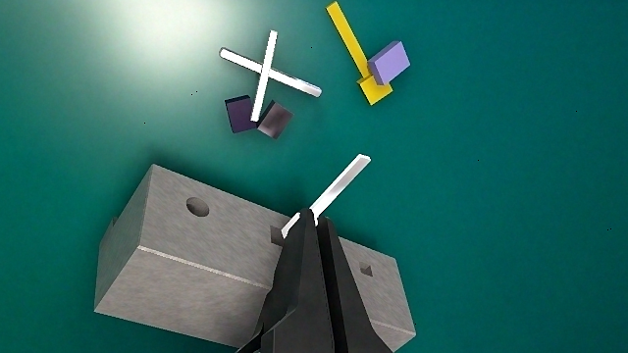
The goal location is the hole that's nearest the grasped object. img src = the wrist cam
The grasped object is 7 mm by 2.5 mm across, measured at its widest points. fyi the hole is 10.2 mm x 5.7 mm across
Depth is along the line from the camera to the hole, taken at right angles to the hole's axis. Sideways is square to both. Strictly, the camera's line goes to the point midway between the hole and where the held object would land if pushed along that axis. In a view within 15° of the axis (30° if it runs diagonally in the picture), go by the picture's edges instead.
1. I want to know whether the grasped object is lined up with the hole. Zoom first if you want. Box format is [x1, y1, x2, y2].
[220, 150, 360, 290]
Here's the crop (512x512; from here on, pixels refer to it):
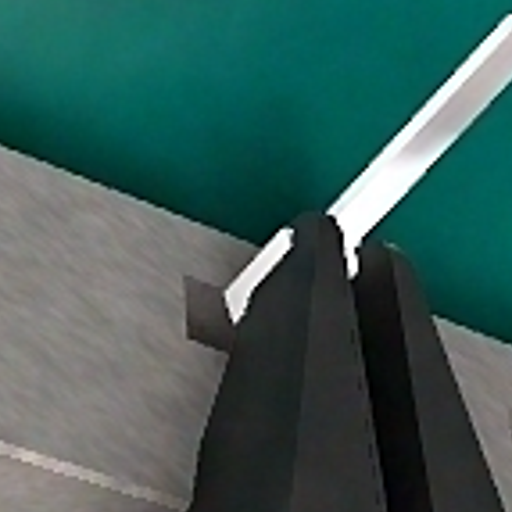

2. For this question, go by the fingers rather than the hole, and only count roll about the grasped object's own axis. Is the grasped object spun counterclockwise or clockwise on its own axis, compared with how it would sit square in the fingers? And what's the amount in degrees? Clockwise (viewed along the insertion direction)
13° counterclockwise

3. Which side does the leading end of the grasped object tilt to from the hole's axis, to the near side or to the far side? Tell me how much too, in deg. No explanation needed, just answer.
0°

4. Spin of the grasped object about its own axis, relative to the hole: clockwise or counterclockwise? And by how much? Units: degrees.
14° counterclockwise

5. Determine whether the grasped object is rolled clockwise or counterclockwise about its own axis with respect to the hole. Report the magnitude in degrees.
14° counterclockwise
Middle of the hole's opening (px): (251, 330)
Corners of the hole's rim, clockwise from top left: (183, 273), (310, 321), (318, 386), (187, 338)
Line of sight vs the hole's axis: 53°
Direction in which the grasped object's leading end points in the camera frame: [-0.57, 0.64, 0.51]
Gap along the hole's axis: 1.8 mm
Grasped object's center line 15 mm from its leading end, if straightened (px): (403, 171)
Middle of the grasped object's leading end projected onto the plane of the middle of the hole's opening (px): (256, 331)
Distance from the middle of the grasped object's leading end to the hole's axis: 0.4 mm
